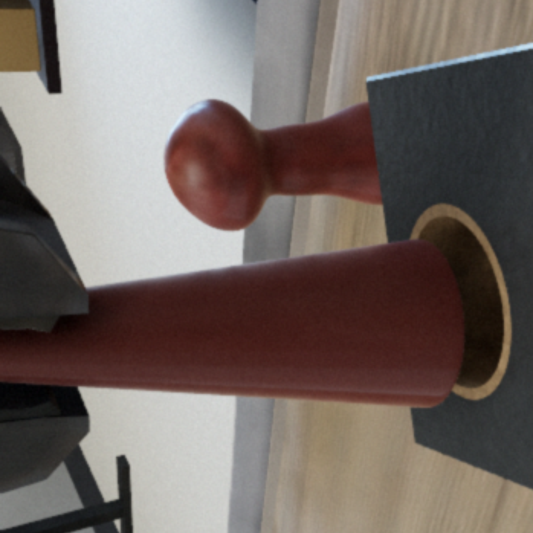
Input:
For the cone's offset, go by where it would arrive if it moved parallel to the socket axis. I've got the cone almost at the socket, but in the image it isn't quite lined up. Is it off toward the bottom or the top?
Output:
bottom

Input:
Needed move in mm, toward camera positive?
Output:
3 mm

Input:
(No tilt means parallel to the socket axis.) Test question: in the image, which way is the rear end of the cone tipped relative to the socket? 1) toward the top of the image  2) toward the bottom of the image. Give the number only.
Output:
1

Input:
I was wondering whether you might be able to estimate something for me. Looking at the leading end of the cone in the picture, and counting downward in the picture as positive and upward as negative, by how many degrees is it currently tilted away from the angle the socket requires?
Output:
+8°

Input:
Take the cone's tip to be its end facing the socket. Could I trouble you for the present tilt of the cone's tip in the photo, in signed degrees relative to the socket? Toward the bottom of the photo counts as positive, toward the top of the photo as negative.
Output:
+8°
